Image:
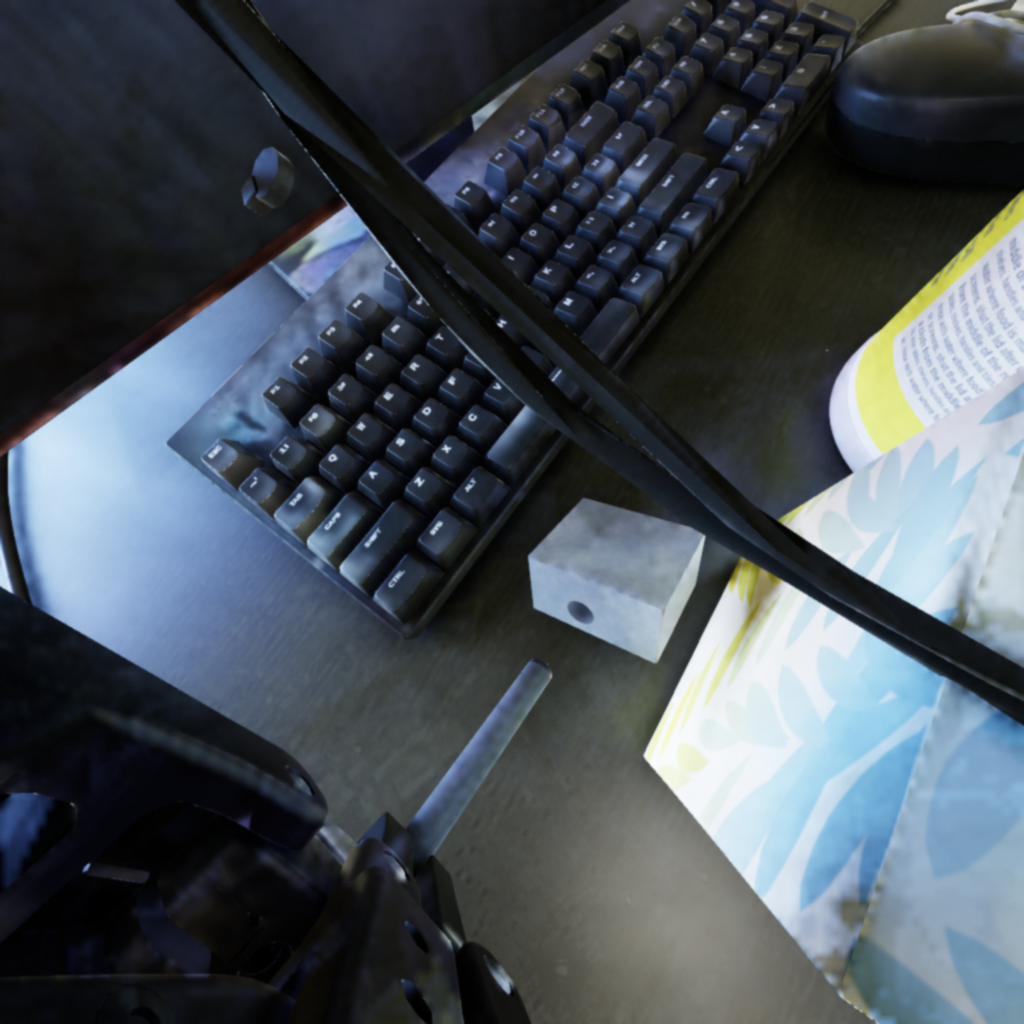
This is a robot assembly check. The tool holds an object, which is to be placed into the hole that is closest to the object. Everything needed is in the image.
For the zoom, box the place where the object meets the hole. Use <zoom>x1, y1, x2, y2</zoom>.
<zoom>490, 570, 650, 730</zoom>
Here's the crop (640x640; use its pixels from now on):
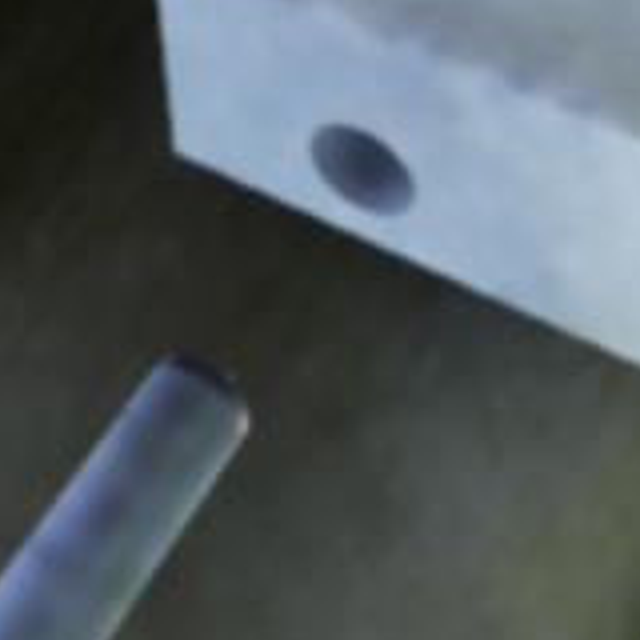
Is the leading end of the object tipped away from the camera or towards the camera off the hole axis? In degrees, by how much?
4° away
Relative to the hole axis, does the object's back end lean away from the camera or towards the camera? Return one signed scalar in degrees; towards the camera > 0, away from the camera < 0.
4
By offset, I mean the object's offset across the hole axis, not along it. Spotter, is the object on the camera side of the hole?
No
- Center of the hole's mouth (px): [361, 170]
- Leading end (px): [217, 374]
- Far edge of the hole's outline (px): [342, 197]
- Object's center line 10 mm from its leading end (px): [151, 468]
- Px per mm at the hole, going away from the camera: 6.8
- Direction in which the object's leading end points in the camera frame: [0.55, -0.48, 0.68]
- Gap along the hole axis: 0.0208 m
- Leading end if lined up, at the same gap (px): [234, 348]
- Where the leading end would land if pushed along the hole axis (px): [343, 199]
